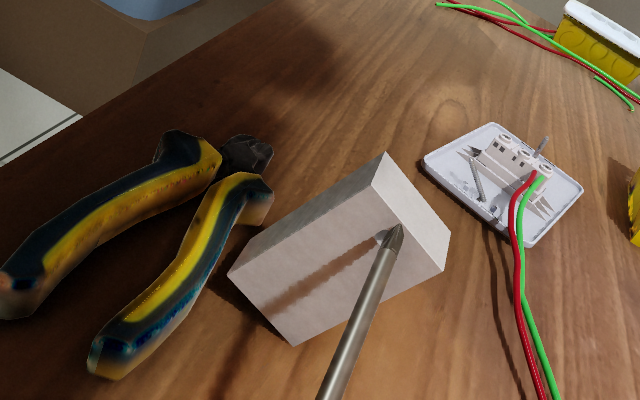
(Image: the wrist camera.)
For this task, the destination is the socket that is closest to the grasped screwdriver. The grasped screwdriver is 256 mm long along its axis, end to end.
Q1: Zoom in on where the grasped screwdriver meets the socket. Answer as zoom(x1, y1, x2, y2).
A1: zoom(340, 180, 460, 300)
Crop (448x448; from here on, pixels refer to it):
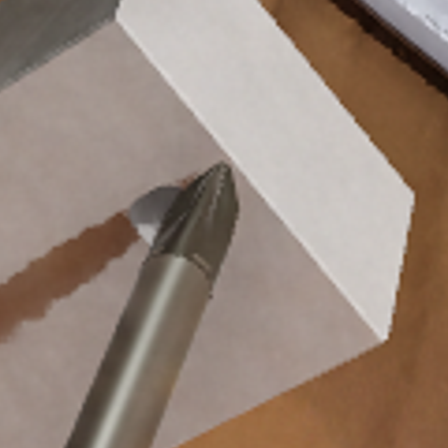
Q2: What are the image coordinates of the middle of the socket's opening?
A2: (168, 219)
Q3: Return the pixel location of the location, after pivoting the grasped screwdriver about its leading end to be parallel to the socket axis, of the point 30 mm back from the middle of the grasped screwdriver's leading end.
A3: (157, 375)
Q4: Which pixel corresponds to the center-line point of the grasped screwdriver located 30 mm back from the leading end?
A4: (120, 415)
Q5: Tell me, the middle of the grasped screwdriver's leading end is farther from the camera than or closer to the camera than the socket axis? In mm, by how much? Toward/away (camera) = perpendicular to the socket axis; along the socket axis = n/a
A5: Closer, 7.6 mm
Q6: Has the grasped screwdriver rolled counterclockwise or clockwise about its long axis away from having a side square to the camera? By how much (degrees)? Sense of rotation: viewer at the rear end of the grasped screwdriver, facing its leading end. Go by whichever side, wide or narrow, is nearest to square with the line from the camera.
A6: Clockwise, 32°
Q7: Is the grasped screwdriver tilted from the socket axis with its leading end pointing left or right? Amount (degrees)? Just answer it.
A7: Right, 3°
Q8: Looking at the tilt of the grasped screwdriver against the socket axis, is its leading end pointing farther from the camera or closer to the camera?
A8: Closer
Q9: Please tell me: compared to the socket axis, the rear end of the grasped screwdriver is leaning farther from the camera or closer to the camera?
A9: Farther
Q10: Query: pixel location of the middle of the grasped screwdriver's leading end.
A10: (223, 165)
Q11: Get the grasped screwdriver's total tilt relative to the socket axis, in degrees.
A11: 10°
